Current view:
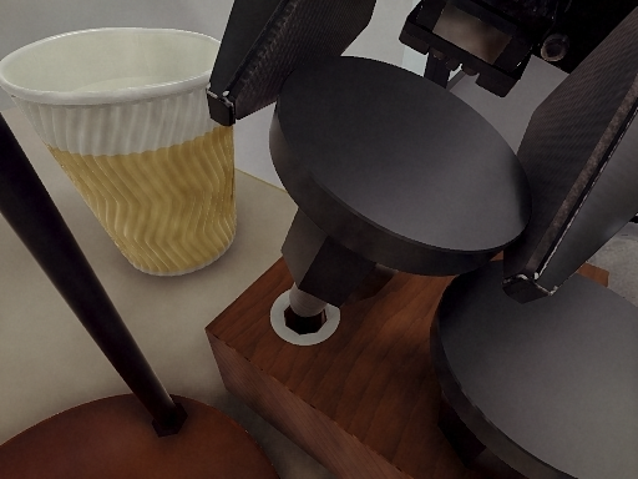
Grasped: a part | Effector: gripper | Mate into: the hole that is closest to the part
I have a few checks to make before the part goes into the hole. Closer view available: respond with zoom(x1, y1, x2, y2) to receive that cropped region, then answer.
zoom(180, 150, 410, 380)
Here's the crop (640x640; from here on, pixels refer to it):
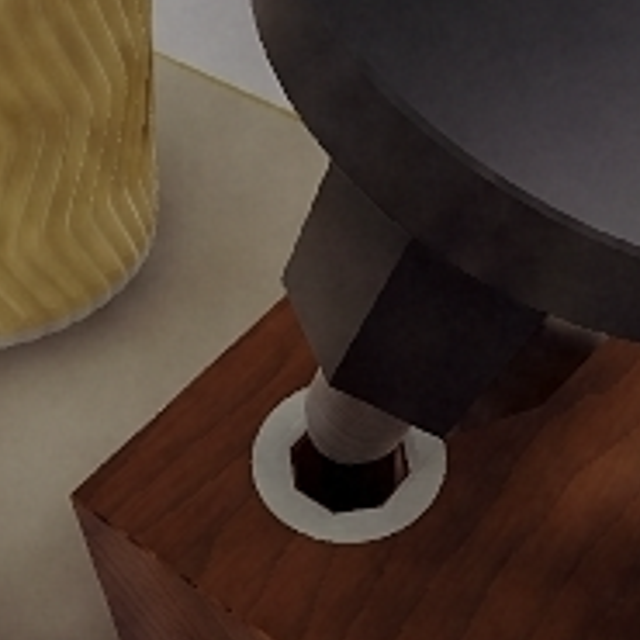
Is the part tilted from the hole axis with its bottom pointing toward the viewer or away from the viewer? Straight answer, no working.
away
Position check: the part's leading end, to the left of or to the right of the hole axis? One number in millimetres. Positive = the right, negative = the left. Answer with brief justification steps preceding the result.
Bottom at (344, 429), hole at (349, 455)
Gap along the axis ≈ 6.8 mm
Pushed straight in, it lands at (344, 469)
Its miss has a component of 4.7 px to the left
Scale that way ≈ 9.74 px/mm
Offset = 4.7 / 9.74 = 0.5 mm
So: -0.5
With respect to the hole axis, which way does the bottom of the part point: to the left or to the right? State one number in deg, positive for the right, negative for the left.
-16
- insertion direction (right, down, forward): [-0.03, 0.73, 0.69]
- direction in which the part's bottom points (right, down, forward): [-0.31, 0.56, 0.77]
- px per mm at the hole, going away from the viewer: 8.1
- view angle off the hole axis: 35°
